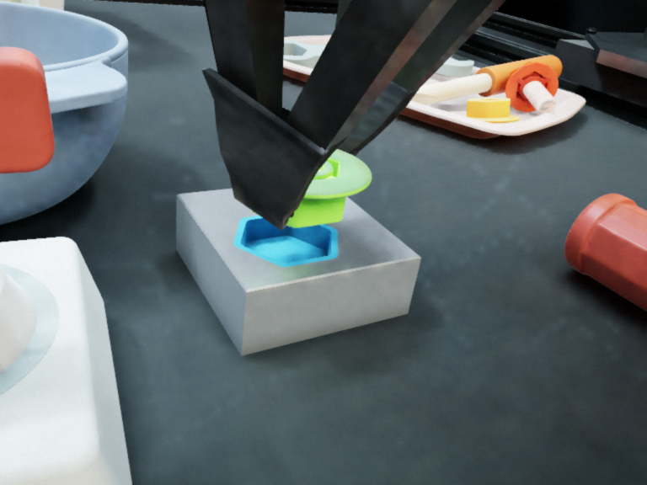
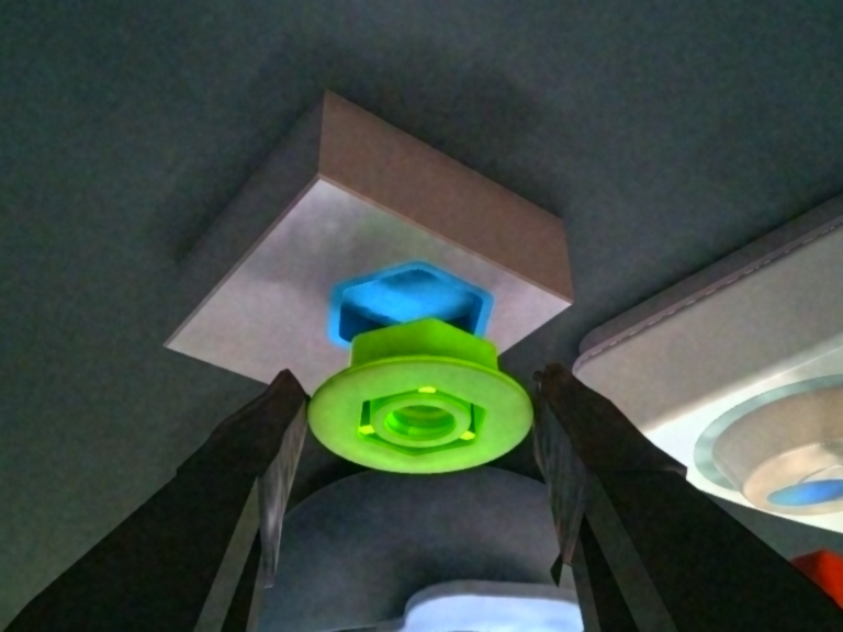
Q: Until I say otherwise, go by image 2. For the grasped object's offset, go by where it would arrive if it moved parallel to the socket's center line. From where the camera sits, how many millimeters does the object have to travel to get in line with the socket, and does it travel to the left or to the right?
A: 1.9 mm, to the left
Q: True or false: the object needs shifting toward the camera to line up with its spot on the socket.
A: False
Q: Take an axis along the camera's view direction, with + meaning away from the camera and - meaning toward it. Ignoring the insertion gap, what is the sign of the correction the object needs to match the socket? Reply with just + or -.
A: +
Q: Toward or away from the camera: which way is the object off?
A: Toward the camera
